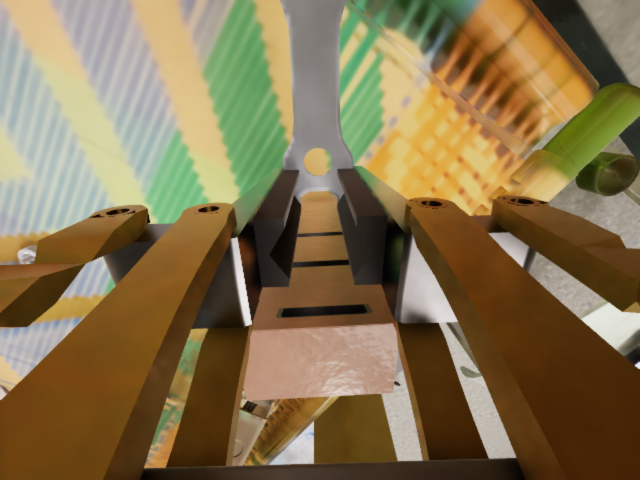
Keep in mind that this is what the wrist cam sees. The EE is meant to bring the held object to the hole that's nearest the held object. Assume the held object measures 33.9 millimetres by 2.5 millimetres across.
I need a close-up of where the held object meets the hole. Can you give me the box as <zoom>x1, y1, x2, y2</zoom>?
<zoom>180, 0, 570, 390</zoom>
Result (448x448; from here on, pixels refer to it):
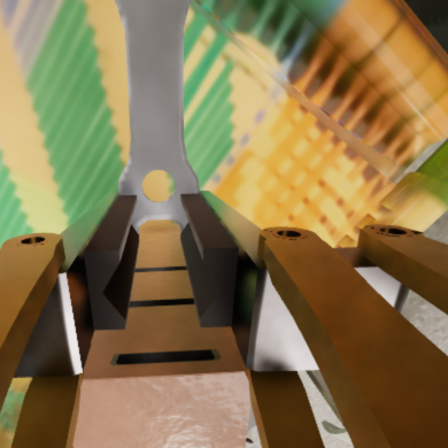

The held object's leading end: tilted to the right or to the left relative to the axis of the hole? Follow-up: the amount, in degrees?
1 degree left

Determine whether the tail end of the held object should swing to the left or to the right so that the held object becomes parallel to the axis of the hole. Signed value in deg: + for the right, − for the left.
-1
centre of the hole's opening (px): (162, 302)

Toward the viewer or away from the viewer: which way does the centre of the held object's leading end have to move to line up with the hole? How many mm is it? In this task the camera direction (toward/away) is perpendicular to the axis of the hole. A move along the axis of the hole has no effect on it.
0 mm
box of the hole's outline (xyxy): [124, 298, 199, 307]

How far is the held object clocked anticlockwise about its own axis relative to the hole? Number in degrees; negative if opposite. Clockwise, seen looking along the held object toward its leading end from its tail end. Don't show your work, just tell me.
-2
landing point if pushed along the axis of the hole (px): (162, 302)

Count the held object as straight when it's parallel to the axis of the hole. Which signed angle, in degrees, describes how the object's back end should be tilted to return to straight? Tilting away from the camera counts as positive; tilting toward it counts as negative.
+4°
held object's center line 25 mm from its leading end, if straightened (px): (157, 184)
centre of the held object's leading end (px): (160, 241)
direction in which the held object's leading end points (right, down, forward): [0.03, 0.86, 0.50]
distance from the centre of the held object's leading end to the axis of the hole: 0 mm
